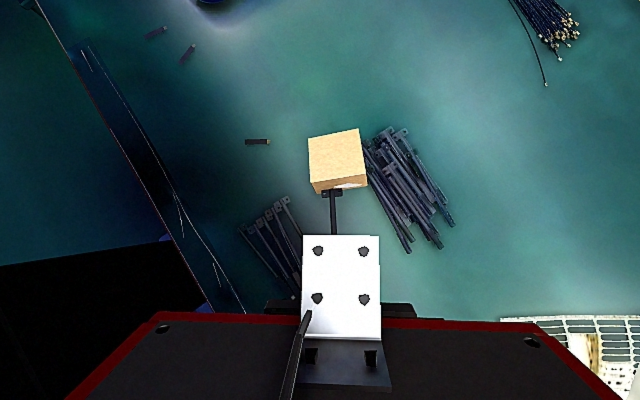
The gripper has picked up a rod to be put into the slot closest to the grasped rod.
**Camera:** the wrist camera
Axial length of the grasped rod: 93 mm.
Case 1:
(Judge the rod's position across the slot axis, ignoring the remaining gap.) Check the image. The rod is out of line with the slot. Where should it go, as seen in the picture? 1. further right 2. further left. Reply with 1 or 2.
1
